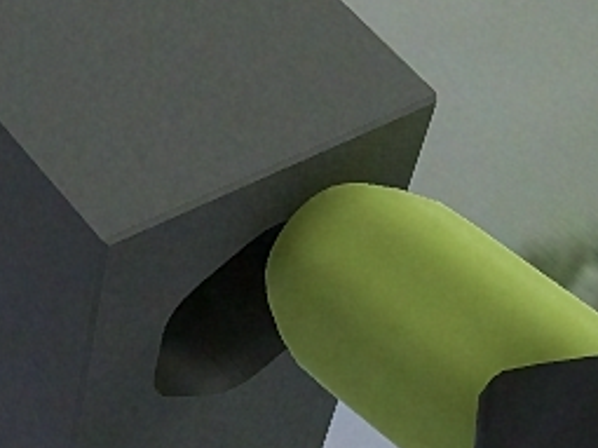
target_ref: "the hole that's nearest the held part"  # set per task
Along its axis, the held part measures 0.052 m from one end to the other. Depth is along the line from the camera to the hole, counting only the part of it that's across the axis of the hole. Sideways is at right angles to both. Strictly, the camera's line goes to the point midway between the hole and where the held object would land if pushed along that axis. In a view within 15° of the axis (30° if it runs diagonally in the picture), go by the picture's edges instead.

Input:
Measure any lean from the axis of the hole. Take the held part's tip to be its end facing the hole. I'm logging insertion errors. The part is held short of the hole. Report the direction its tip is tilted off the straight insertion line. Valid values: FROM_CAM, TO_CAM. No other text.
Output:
FROM_CAM
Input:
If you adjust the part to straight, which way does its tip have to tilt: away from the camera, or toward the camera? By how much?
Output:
Toward the camera, 4 degrees
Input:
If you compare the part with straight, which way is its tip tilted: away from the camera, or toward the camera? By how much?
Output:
Away from the camera, 4 degrees
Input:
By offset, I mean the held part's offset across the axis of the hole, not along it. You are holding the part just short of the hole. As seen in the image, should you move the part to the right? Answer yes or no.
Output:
No
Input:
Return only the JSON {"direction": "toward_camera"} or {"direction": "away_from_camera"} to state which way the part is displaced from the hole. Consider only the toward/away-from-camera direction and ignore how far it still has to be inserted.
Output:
{"direction": "toward_camera"}
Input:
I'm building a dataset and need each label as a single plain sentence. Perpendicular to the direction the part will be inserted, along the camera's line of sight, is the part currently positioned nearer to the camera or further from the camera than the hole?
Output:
It is positioned nearer to the camera.
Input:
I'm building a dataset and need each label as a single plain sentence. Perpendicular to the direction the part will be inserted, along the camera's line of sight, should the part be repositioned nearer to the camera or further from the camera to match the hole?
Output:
It should be repositioned further from the camera.
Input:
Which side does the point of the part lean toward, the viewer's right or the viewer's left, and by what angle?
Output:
The viewer's left, 8°
